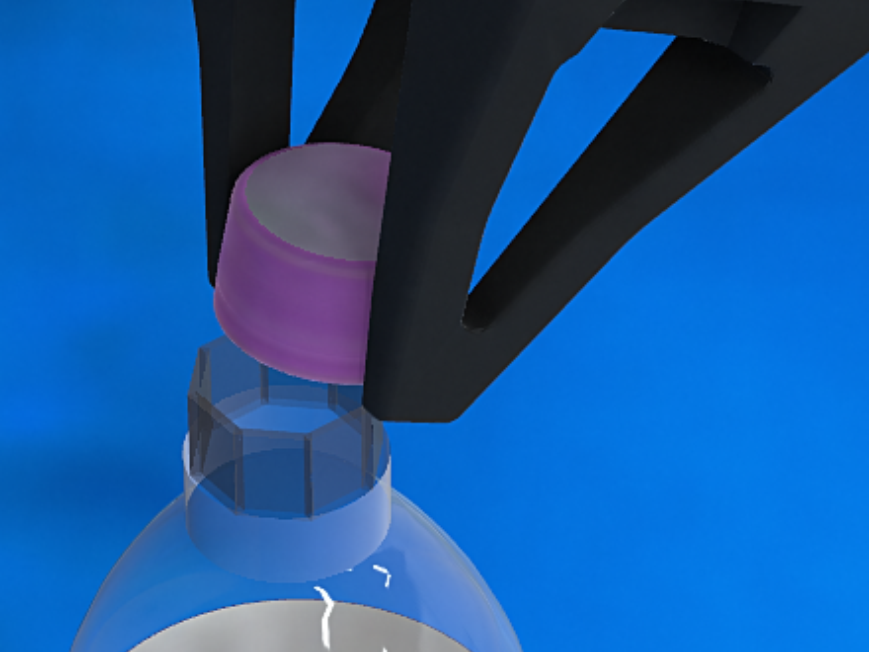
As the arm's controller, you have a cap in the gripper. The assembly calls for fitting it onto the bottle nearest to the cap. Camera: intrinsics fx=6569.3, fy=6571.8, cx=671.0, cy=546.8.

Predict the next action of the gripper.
Swing the cap's top 8° left and 5° closer to the camera, pivoting on its lower end. Move the cap 0.0062 m left and 0.0044 m closer to the camera. Then slide it straight on.
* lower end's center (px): (333, 316)
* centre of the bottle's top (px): (284, 378)
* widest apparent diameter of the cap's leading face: 243 px
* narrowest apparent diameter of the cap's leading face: 134 px
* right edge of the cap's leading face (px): (454, 328)
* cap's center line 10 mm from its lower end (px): (343, 249)
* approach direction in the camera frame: [-0.02, 0.75, 0.66]
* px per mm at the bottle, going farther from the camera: 5.1
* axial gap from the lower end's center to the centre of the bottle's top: 0.0062 m
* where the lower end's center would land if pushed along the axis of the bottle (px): (334, 355)
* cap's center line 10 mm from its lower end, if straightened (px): (332, 253)
